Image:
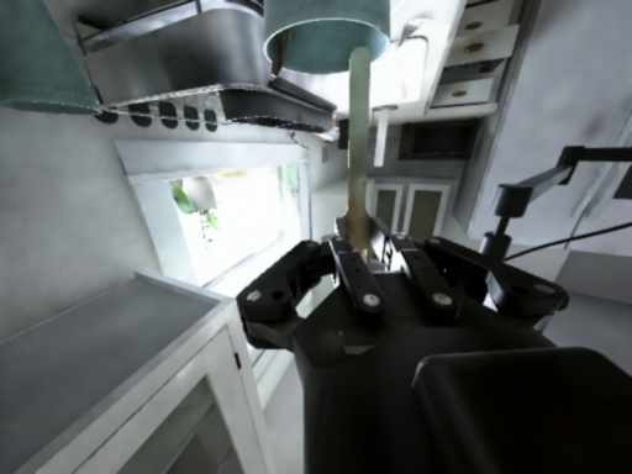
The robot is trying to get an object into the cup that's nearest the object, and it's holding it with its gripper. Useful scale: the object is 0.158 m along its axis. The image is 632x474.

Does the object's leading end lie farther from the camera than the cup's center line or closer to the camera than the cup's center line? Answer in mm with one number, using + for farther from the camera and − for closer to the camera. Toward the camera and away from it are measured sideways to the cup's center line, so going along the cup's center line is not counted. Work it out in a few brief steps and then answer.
Leading end at (360, 47), cup at (326, 53)
Gap along the axis ≈ 1.7 mm
Pushed straight in, it lands at (360, 44)
Its miss has a component of 6.9 px closer to the camera
Scale that way ≈ 0.64 px/mm
Offset = 6.9 / 0.64 = 10.8 mm
Answer: -10.8
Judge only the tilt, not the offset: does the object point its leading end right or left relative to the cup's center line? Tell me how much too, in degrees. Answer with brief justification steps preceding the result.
Leading end at (360, 47)
50 mm back along its center line: (358, 129)
If it were straight, that would be at (356, 130)
The difference has a component of 1.5 px right
At about 1.34 px/mm, that's 1.5 / 1.34 = 1.1 mm
Its back end leans asin(1.1 / 50) = 1° that way, so its leading end points left
Answer: left, 1°
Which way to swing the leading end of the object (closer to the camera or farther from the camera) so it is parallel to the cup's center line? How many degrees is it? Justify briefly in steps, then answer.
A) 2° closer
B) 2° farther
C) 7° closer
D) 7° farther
If it were straight, the object would be seen about 71° from end-on
It's seen about 64° from end-on
Its back end leans 71 - 64 = 7° closer to the camera, so its leading end points farther from the camera
Answer: C
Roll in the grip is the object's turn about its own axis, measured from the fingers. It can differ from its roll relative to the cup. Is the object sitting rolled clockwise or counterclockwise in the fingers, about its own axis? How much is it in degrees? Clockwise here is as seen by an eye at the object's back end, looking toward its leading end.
Hard to tell from this view: somewhere between 9° clockwise and 19° counterclockwise. A closer look or another angle would help.
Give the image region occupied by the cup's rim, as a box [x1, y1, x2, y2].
[266, 19, 386, 74]
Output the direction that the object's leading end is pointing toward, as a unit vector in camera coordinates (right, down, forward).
[-0.03, -0.96, -0.28]
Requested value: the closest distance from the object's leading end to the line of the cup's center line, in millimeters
26.2 mm
